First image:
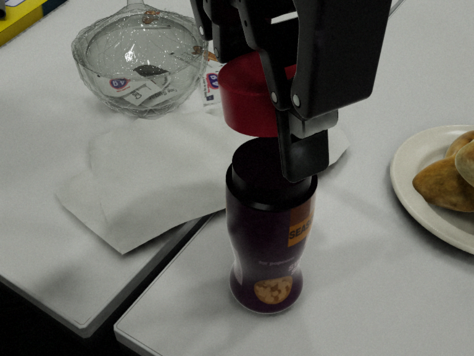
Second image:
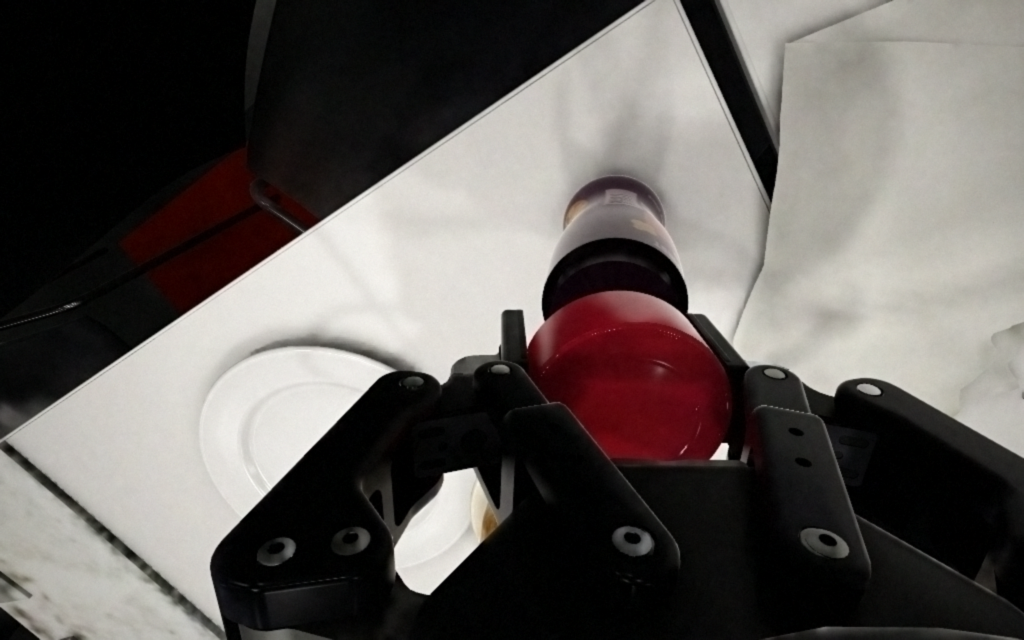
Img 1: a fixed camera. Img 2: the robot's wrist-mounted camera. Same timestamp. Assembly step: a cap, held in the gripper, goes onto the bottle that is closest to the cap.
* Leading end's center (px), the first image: (275, 110)
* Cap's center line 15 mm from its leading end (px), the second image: (622, 405)
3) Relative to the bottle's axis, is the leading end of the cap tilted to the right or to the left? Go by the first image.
Right
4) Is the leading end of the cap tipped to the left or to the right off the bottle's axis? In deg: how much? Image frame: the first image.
8.0 deg right
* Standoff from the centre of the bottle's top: 0.0321 m
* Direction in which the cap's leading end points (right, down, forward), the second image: [-0.01, -0.40, 0.92]
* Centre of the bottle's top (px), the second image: (613, 321)
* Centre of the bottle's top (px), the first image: (272, 161)
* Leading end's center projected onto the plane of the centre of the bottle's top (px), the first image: (272, 161)
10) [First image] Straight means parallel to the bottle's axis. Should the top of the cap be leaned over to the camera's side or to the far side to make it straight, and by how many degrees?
To the camera's side, 6.6 degrees.
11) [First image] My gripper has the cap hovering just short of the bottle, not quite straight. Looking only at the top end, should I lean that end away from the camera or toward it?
Toward the camera.
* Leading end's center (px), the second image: (612, 375)
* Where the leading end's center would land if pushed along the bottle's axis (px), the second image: (612, 322)
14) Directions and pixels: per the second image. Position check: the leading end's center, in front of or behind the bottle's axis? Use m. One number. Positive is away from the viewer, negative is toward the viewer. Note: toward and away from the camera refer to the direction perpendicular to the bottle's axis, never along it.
+0.0001
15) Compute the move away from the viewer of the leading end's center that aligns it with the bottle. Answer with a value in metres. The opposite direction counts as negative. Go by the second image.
-0.0001
